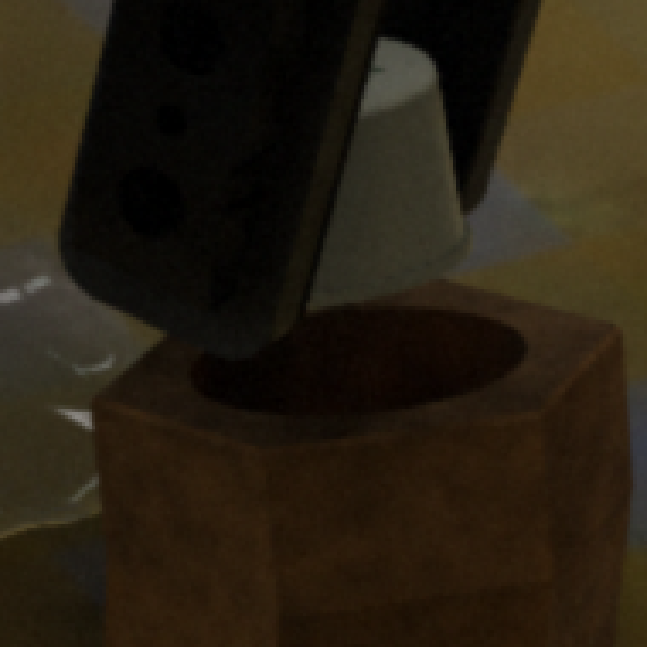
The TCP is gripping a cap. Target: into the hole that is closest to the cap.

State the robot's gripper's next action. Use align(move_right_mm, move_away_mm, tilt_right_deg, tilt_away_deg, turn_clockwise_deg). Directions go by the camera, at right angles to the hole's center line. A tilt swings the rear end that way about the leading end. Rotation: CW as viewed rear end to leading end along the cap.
align(4.2, 16.7, 1, 0, 0)
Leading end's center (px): [303, 260]
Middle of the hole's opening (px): [358, 360]
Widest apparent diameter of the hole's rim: 338 px
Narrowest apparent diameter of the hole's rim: 104 px
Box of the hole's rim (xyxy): [189, 307, 526, 415]
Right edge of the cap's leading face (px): [474, 242]
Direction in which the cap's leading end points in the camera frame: [0.09, 0.94, 0.33]
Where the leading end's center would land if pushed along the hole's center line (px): [318, 419]
